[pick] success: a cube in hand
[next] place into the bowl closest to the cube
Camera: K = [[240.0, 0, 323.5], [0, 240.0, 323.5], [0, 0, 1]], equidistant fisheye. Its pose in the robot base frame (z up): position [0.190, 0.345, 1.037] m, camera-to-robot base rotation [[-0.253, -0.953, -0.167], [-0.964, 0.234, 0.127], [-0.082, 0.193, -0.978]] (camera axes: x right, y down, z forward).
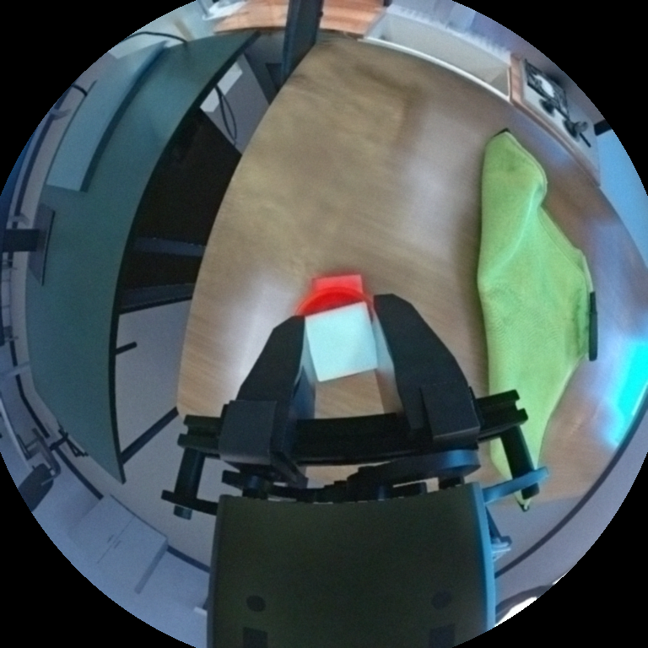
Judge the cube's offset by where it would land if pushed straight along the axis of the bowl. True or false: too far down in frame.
False

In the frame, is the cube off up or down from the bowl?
up

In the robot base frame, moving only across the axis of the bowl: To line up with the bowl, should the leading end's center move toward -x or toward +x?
-x

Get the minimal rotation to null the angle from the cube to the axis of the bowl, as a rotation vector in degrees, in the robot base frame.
[-2, -6, 0]

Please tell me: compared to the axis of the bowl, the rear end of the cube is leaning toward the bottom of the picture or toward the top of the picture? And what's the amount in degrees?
Up, 7°

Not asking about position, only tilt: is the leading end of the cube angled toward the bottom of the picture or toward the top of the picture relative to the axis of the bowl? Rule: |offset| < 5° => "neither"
Down

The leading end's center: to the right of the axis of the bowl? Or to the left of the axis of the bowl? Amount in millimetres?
Right, 2 mm

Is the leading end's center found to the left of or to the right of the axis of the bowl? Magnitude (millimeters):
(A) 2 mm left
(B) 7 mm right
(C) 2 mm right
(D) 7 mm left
C

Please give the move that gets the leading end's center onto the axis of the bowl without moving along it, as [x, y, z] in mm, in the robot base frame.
[-2.4, 3.0, 0.0]

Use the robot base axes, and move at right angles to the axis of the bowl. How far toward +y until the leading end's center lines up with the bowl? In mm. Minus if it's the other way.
3

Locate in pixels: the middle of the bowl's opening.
(337, 334)

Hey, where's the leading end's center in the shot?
(342, 335)

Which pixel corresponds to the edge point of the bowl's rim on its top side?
(338, 291)

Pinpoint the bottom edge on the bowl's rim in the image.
(337, 374)

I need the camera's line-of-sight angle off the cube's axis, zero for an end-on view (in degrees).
7°

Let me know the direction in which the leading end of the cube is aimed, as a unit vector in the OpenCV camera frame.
[0.08, -0.08, 0.99]

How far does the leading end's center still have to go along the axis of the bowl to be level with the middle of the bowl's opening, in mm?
Hard to tell when looking along the axis: about 9 to 22 mm. A look from the side would help.

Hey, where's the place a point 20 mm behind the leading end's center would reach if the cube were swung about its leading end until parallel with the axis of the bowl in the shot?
(341, 348)

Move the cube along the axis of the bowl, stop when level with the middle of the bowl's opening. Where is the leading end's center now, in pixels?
(342, 328)
